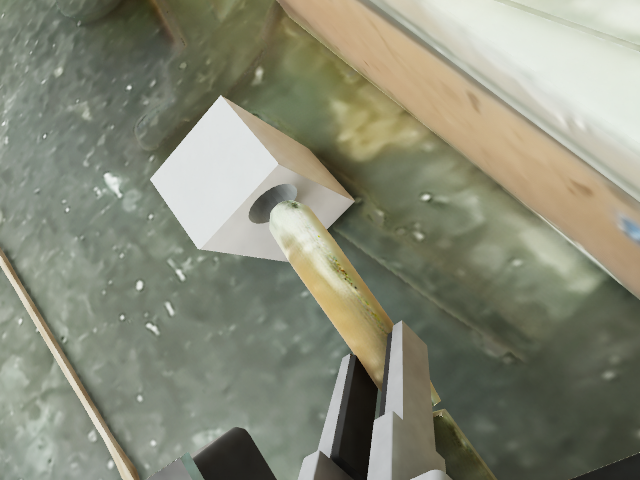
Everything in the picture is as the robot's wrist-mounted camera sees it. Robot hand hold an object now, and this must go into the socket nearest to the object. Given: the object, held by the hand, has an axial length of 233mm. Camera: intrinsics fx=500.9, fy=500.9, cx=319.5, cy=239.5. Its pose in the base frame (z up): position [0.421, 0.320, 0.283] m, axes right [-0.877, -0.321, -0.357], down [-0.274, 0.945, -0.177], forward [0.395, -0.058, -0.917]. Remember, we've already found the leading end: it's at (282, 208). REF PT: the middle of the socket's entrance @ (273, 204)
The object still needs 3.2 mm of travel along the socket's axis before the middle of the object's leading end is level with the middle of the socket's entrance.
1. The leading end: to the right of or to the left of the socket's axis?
right

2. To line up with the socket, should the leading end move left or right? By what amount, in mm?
1.9 mm left

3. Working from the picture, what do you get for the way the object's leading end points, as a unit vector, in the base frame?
[0.83, -0.56, -0.03]

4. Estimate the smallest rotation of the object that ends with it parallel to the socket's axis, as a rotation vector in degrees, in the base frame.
[-1, -1, 3]

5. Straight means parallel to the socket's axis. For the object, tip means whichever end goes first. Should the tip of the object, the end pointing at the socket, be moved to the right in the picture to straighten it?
No

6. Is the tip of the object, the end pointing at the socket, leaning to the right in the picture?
Yes
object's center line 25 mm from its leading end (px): (315, 255)
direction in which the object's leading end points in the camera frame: [-0.54, -0.75, 0.38]
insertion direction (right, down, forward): [-0.59, -0.72, 0.37]
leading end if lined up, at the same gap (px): (277, 209)
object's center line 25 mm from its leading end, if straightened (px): (318, 252)
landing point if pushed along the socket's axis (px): (278, 203)
